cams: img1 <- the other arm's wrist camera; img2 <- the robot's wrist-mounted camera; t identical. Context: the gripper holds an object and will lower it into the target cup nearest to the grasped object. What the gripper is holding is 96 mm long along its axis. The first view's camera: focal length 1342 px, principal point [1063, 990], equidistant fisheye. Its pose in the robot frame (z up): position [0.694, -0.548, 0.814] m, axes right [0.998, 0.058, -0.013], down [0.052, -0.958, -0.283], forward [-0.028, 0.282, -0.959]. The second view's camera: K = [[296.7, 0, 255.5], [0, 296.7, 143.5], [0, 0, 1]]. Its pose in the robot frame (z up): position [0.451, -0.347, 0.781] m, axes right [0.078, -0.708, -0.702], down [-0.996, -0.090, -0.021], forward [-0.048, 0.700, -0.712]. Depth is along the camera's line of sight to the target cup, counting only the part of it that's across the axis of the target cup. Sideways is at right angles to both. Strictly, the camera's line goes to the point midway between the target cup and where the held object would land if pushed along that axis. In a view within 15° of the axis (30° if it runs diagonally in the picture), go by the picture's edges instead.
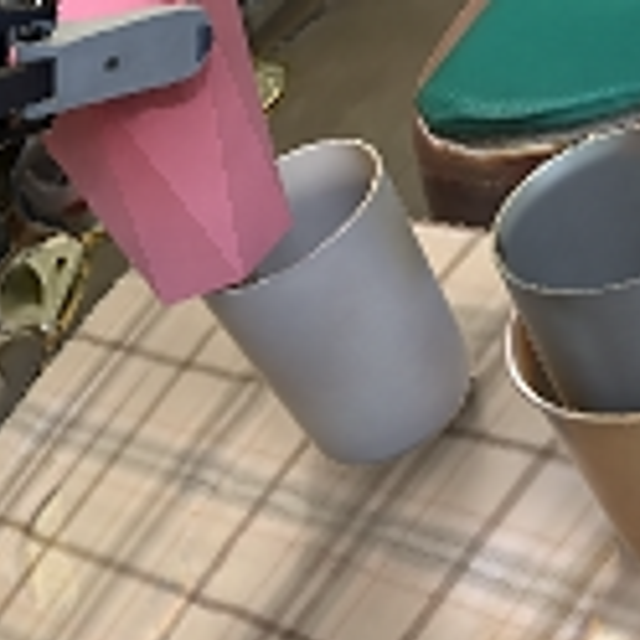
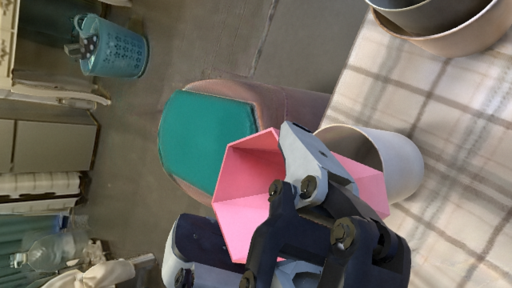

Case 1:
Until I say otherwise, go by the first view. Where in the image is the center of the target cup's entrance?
[280, 213]

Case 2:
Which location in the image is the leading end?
[215, 249]

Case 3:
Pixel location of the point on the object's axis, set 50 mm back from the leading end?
[161, 128]

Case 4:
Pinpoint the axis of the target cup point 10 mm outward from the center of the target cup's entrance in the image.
[267, 192]

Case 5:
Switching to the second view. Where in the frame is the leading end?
[354, 197]

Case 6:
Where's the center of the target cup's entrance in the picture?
[336, 171]

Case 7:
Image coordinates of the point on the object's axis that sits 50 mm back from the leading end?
[309, 197]

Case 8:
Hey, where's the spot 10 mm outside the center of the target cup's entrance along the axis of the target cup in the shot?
[329, 172]

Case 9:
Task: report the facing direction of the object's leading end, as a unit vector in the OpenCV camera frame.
[0.75, 0.12, 0.65]

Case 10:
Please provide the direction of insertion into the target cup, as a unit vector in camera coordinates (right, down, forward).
[0.70, 0.02, 0.71]

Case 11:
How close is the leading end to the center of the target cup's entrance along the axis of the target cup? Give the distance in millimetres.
4.8 mm

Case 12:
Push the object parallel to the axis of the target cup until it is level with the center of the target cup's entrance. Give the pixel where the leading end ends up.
[357, 196]

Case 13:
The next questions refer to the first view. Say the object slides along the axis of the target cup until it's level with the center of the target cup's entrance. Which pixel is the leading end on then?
[222, 259]

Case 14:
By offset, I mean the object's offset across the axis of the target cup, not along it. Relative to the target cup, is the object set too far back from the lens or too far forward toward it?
Too far forward toward the lens, 3.0 mm.

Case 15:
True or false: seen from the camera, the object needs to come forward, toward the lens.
False

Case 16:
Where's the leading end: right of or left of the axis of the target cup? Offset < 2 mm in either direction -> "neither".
left

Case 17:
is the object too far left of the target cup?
yes

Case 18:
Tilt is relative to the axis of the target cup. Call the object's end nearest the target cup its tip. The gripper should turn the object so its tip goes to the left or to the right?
So the tip goes to the right.

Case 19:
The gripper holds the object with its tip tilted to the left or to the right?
The tip is tilted to the left.
